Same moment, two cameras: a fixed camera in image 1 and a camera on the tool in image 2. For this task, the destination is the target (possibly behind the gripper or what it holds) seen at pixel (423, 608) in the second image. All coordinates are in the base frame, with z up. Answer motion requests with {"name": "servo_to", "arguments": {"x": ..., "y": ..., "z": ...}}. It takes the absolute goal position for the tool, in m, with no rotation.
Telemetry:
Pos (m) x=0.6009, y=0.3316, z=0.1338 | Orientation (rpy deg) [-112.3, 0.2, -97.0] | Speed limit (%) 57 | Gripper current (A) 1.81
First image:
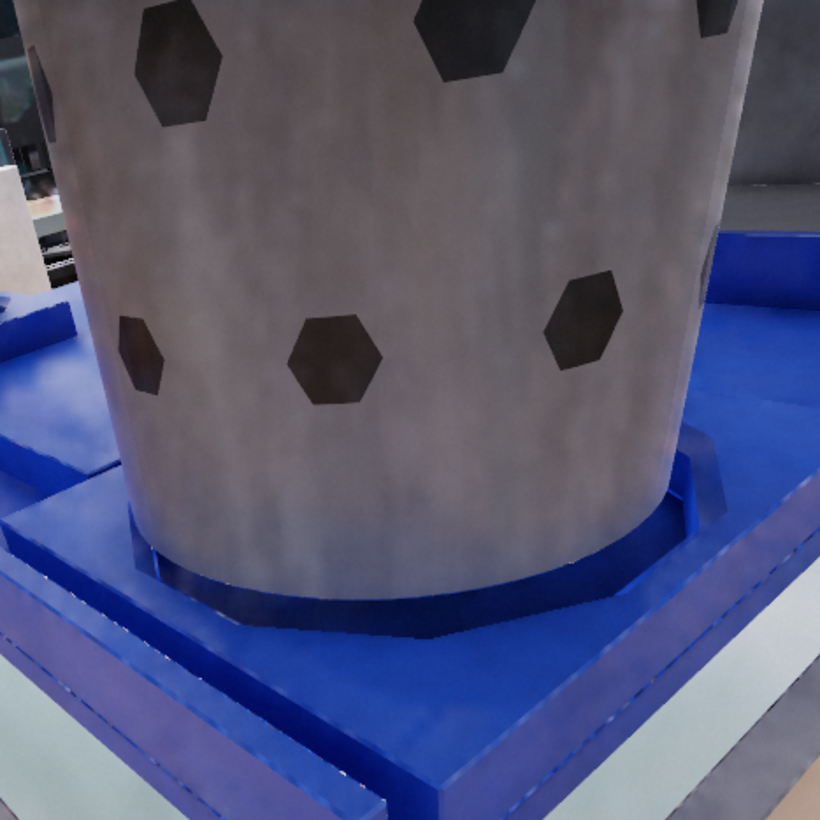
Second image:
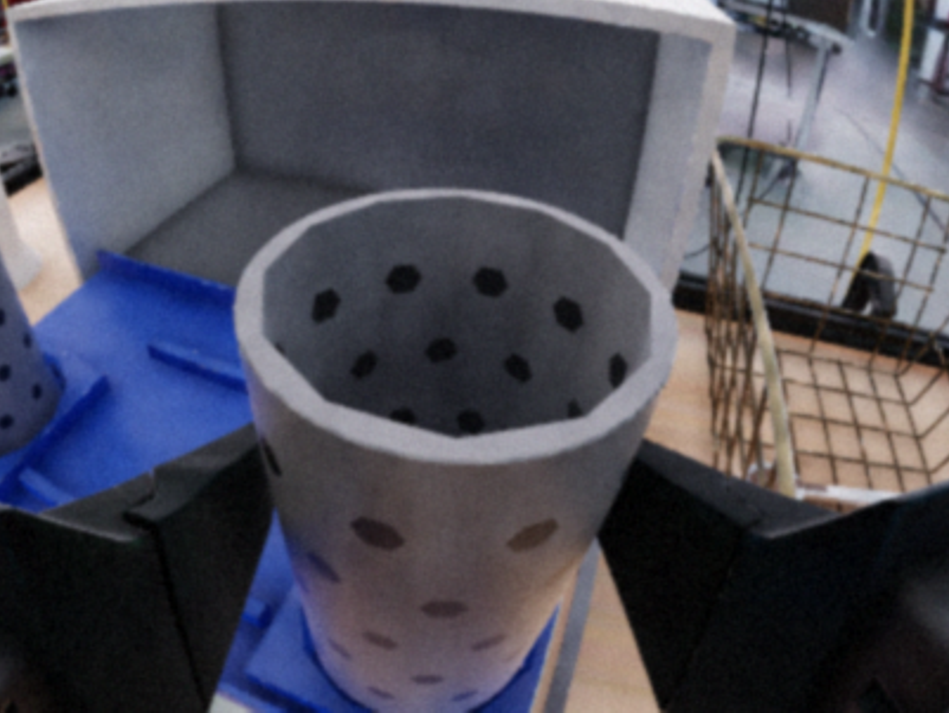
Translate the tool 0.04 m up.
{"name": "servo_to", "arguments": {"x": 0.6009, "y": 0.3316, "z": 0.1738}}
